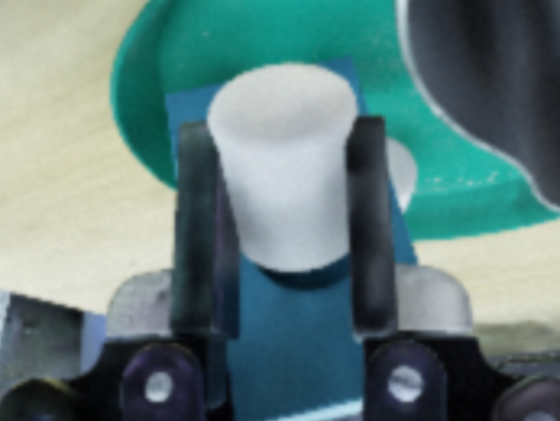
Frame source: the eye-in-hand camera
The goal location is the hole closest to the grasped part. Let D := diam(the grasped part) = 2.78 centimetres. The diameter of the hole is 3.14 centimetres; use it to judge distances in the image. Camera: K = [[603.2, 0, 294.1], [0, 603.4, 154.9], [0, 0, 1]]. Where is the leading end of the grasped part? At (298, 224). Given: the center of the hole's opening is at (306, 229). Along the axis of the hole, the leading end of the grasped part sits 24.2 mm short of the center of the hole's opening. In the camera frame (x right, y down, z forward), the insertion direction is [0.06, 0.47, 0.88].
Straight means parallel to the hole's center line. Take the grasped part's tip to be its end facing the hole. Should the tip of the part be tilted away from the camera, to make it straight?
Yes
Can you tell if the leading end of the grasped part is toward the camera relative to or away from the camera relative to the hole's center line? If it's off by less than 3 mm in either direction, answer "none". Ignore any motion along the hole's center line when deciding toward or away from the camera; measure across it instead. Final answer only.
Toward
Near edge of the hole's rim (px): (315, 290)
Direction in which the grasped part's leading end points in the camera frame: [0.10, 0.76, 0.64]
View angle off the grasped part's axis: 43.7 deg
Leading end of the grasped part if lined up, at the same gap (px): (302, 189)
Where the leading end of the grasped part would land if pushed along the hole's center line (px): (304, 260)
